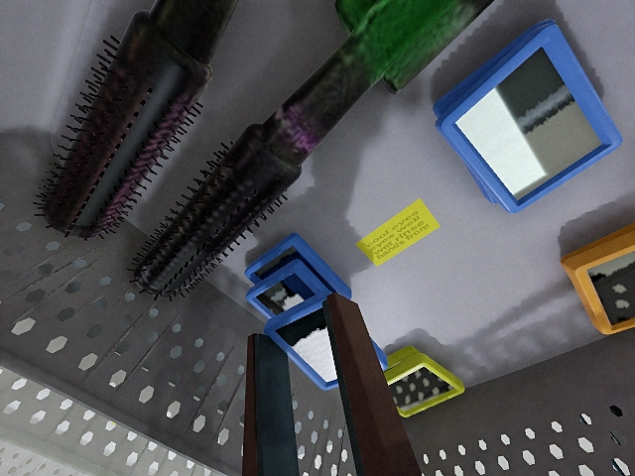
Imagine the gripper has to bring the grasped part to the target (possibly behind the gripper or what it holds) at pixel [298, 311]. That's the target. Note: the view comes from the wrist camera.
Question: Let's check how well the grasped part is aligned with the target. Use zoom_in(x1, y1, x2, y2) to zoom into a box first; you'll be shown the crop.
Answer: zoom_in(170, 156, 490, 476)
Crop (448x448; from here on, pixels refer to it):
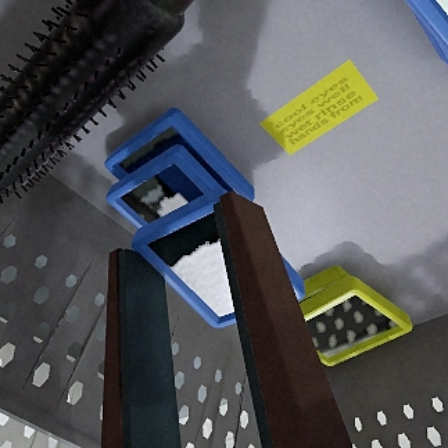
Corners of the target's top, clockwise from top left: (101, 197), (176, 151), (257, 238), (182, 272)
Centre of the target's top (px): (180, 218)
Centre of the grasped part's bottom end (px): (219, 256)
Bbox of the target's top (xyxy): [101, 151, 257, 272]
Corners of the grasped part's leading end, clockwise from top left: (132, 230), (222, 183), (306, 282), (217, 314)
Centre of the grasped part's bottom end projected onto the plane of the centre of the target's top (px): (222, 222)
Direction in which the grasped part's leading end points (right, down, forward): [0.14, -0.45, 0.88]
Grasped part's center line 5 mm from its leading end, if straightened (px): (218, 267)

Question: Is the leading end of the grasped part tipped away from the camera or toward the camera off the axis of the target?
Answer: Away

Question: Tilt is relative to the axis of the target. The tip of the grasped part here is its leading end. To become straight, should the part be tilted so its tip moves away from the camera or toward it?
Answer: It should be tilted so its tip moves toward the camera.

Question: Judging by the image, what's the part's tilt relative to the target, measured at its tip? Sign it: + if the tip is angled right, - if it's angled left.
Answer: 2°

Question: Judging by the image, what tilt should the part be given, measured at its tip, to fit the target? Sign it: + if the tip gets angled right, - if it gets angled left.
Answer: -2°

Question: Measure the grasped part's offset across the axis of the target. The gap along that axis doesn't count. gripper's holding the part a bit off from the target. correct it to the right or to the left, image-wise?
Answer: to the left

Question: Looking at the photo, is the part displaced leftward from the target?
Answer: No
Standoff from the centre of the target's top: 17 mm
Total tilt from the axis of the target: 3°
